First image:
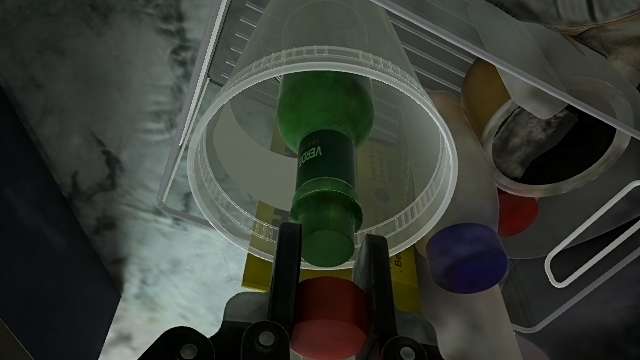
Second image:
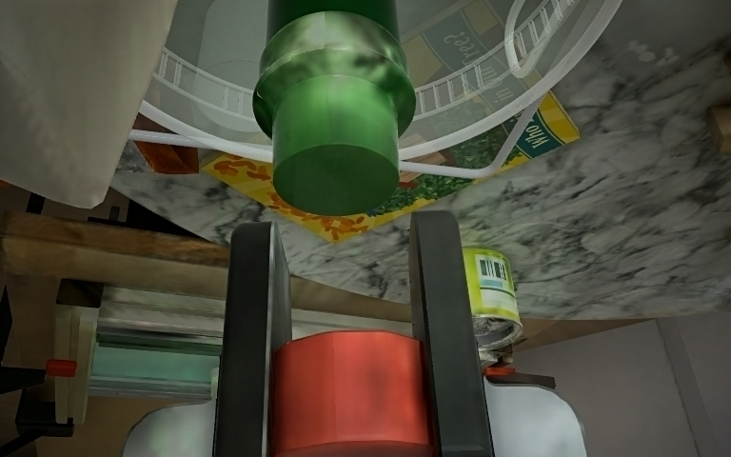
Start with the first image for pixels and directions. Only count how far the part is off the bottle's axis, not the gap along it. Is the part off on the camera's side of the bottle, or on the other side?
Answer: the camera's side

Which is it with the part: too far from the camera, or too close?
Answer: Too close to the camera, 7.4 mm.
